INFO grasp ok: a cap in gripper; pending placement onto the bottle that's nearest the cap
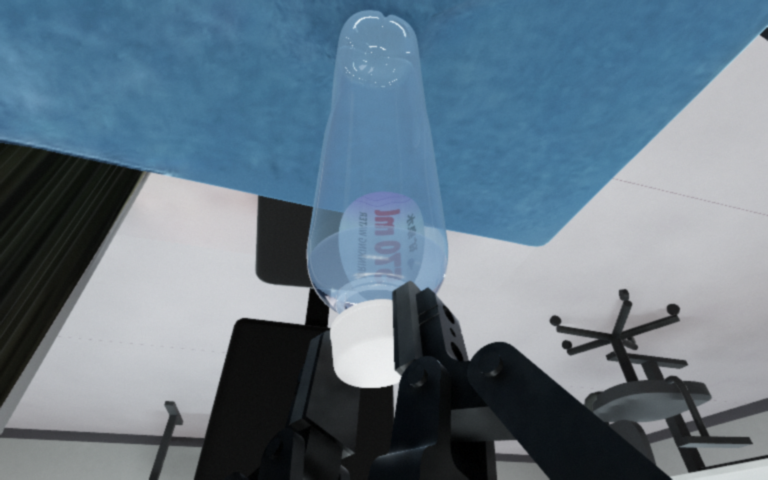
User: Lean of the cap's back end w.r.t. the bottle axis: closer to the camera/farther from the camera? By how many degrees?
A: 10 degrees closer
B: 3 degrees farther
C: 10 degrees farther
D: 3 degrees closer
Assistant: A
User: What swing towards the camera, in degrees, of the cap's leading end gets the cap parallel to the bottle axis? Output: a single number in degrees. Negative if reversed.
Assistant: 10
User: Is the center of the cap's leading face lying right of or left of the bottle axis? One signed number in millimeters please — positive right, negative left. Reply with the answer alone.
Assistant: -0.8
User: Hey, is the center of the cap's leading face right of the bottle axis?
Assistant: no
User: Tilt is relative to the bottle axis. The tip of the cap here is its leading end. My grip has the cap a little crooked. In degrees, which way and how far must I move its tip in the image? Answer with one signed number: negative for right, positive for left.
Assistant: -8°
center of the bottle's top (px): [377, 307]
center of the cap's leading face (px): [374, 328]
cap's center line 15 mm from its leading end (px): [380, 365]
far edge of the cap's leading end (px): [375, 353]
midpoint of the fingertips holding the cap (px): [376, 338]
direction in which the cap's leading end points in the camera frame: [-0.16, -0.65, 0.75]
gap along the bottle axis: 9.3 mm
